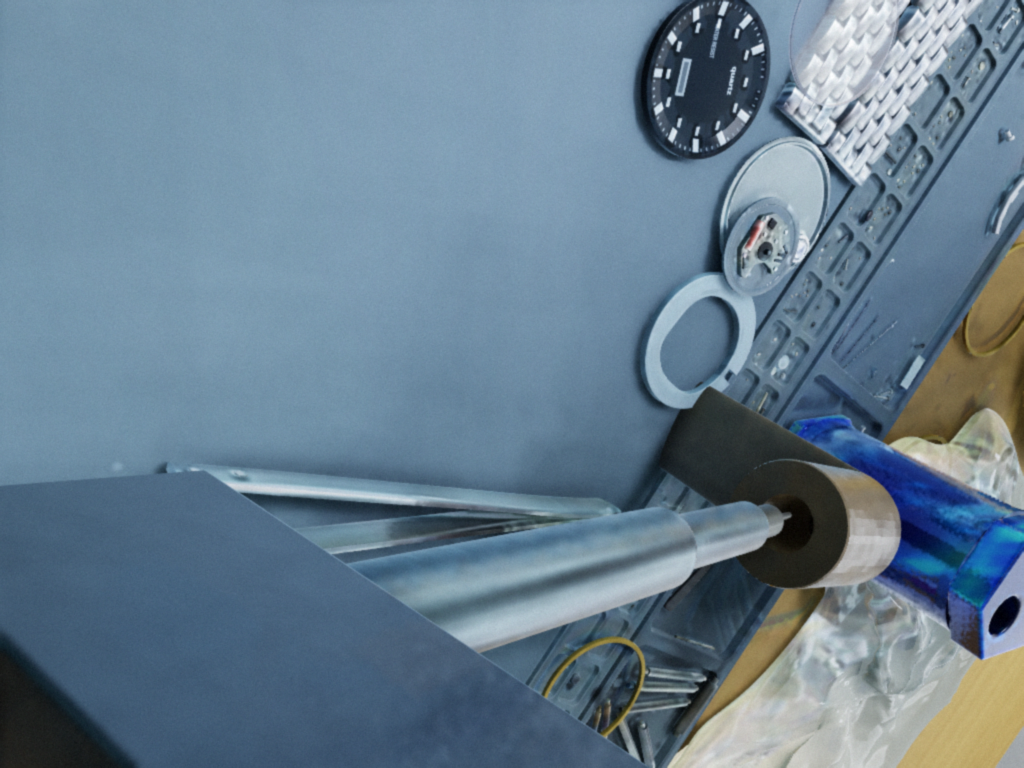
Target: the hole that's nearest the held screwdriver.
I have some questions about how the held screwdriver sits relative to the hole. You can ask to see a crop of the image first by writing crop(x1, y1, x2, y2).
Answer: crop(650, 380, 880, 610)
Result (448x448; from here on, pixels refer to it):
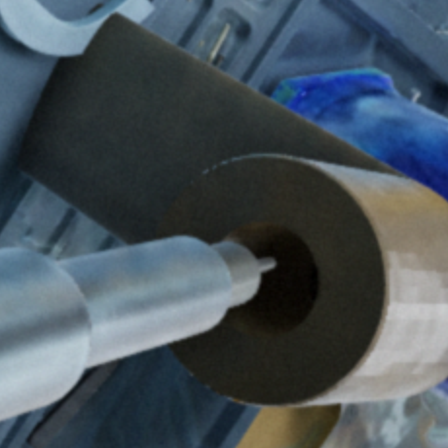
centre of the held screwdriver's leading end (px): (270, 263)
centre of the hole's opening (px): (262, 279)
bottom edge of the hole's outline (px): (260, 337)
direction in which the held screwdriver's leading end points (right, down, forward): [0.59, 0.01, 0.81]
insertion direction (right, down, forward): [0.61, 0.13, 0.79]
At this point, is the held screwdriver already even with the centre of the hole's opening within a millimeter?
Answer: no
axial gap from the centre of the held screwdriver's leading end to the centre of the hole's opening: 7 mm
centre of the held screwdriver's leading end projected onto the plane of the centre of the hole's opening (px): (302, 265)
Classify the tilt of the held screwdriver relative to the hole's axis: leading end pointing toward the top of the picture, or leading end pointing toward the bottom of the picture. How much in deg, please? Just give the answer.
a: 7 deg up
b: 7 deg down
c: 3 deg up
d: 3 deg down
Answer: a
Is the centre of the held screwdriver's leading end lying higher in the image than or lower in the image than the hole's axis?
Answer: higher
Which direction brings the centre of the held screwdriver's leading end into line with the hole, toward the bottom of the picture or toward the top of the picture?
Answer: down
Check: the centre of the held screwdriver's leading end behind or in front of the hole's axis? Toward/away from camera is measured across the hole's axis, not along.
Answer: in front
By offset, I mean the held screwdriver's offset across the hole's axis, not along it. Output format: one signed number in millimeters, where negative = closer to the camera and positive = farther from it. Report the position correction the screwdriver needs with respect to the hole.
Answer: 4
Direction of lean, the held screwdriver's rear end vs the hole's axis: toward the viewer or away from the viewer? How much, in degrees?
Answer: 2 deg toward
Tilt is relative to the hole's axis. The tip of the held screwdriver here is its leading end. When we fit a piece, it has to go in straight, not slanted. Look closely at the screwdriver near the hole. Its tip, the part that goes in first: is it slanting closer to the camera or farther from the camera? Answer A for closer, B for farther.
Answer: B
